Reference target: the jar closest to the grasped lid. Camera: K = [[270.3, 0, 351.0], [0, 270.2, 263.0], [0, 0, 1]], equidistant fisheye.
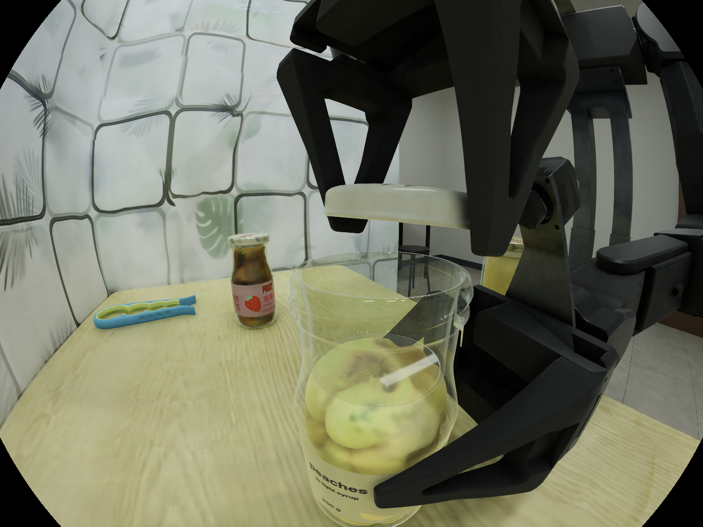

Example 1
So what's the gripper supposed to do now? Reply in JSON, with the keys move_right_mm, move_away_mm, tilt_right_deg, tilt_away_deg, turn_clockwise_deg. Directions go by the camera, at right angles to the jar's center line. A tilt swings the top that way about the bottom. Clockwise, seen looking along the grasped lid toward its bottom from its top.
{"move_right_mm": -9.8, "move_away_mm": -11.7, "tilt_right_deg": -4, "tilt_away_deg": -4, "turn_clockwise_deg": 0}
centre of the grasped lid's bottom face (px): (413, 222)
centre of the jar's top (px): (380, 267)
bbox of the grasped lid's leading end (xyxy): [322, 215, 503, 233]
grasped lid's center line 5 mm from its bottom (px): (414, 207)
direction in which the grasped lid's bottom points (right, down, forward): [-0.07, 0.98, 0.18]
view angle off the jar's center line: 76°
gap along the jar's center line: 13 mm
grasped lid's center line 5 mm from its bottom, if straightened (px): (413, 207)
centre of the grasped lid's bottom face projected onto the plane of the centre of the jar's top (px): (411, 259)
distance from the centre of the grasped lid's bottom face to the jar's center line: 15 mm
